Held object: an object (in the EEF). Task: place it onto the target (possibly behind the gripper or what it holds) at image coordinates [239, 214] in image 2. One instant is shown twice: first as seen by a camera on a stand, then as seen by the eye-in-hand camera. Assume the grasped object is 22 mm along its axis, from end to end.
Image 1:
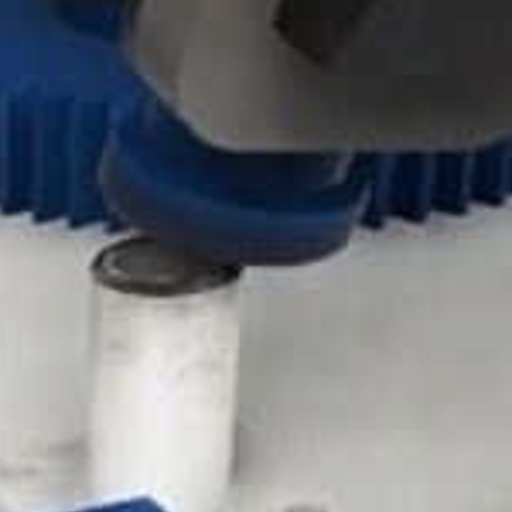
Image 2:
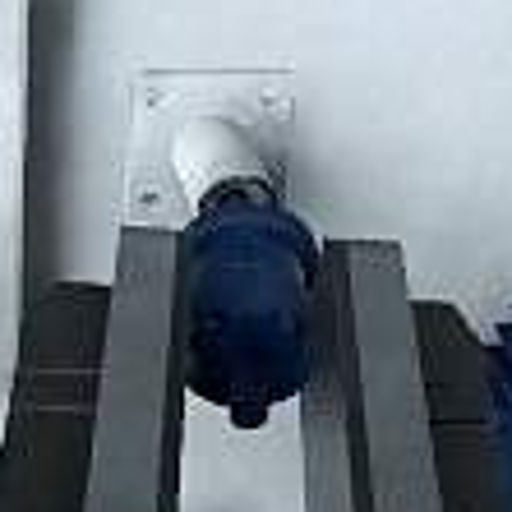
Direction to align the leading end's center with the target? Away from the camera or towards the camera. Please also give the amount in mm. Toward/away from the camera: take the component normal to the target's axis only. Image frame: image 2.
3.3 mm towards
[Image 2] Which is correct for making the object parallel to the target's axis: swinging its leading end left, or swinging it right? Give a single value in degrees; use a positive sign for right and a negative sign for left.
-13.9
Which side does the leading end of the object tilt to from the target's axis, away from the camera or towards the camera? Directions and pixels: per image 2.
Towards
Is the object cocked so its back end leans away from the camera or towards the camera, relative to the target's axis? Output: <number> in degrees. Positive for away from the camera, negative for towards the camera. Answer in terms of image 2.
6.6
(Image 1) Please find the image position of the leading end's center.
(221, 209)
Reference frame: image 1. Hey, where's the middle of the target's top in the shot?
(167, 258)
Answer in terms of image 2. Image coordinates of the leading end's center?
(245, 254)
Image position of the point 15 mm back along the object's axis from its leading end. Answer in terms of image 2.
(247, 362)
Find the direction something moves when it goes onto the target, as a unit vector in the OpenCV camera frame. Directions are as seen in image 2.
[-0.29, -0.38, 0.88]
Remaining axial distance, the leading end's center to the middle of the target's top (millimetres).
2.1 mm
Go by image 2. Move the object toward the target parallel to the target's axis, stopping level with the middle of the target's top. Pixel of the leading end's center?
(241, 244)
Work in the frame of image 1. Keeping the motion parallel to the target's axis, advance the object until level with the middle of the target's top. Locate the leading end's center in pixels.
(219, 244)
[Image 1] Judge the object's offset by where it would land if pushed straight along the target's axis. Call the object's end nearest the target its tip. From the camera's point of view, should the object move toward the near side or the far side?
Toward the near side.
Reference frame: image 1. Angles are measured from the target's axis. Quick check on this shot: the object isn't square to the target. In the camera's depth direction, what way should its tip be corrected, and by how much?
Toward the camera, 3.4°
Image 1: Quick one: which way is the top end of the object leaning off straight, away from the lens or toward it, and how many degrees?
Toward the lens, 3.4°
